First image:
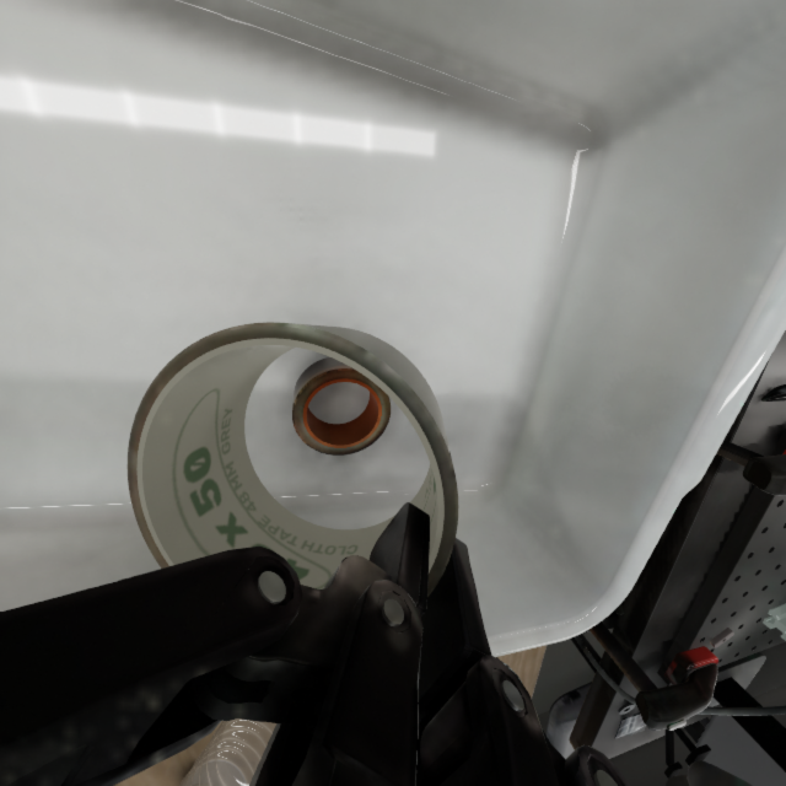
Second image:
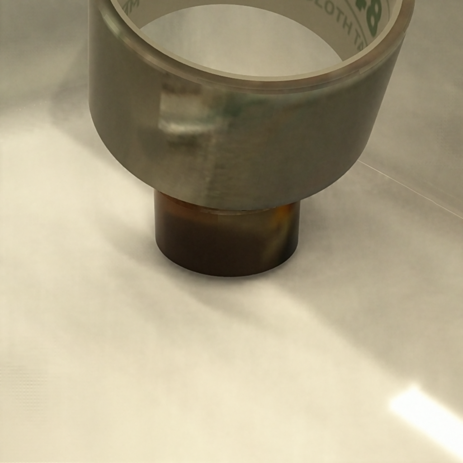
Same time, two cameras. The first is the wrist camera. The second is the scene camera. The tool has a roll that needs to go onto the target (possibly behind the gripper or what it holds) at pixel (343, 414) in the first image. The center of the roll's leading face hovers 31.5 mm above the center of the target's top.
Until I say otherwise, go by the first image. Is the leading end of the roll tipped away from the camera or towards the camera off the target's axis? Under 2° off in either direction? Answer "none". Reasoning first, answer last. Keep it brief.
Leading end at (336, 440)
30 mm back along its center line: (309, 472)
If it were straight, that would be at (345, 487)
The difference has a component of 19.4 px towards the camera
At about 2.7 px/mm, that's 19.4 / 2.7 = 7.2 mm
Its tail end leans asin(7.2 / 30) = 14° that way, so its leading end points away from the camera
Answer: Away
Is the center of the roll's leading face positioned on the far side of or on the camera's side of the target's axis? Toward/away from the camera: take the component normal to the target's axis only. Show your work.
The first image: leading end at (336, 440), target at (343, 414)
The second image: leading end at (233, 93), target at (226, 173)
Let g be the gap along the axis, d the offset away from the first image's camera, and s the offset to the right in the first image
s ≈ -5.6 mm
In the first image it looks 9.0 mm out along the axis: 0.43 g + 0.9 d + 0.04 s = 9.0
In the second image it looks 23.8 mm out along the axis: 0.87 g + 0.4 d + 0.29 s = 23.8
Solving: g = 31.4 mm, d = -4.8 mm
Answer: Camera's side
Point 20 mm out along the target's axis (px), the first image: (348, 433)
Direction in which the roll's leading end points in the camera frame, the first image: [0.09, -0.18, 0.98]
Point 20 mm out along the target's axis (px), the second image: (227, 117)
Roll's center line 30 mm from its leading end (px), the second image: (246, 18)
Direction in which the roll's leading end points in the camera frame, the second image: [-0.12, 0.57, 0.81]
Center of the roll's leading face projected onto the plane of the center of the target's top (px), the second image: (231, 185)
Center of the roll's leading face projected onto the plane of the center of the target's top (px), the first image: (330, 408)
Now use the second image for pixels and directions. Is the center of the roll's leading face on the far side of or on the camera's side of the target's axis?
Camera's side
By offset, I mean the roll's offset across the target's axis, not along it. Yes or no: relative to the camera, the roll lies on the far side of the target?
No
